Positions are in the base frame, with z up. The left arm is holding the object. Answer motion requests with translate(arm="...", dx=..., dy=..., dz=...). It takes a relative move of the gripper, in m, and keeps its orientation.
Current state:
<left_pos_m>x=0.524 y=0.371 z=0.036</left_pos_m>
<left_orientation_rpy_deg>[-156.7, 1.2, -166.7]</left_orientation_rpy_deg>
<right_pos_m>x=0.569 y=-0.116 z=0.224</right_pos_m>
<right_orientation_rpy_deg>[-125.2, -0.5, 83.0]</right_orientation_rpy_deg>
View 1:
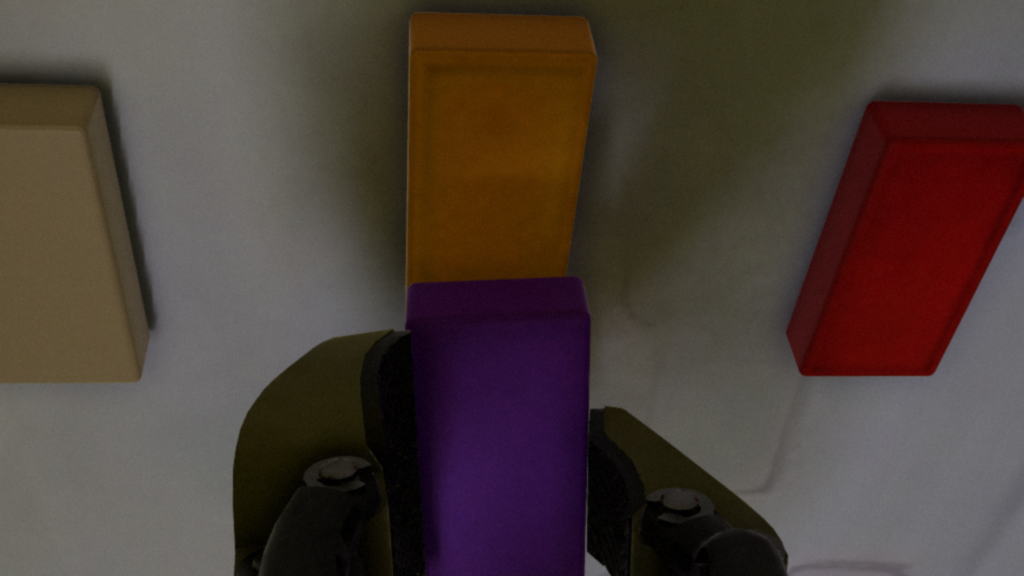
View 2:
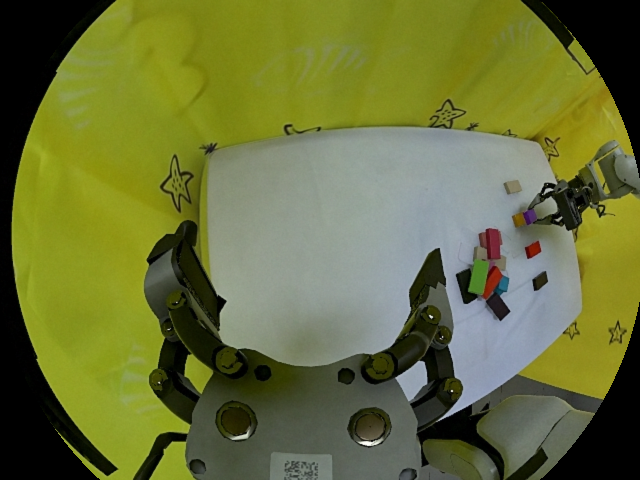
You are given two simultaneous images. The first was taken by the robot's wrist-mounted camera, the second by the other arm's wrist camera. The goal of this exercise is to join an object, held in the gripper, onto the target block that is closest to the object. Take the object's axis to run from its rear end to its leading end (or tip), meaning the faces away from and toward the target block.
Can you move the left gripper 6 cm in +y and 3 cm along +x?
translate(arm="left", dx=0.030, dy=0.060, dz=0.000)
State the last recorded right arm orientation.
[-125.2, -0.5, 83.0]
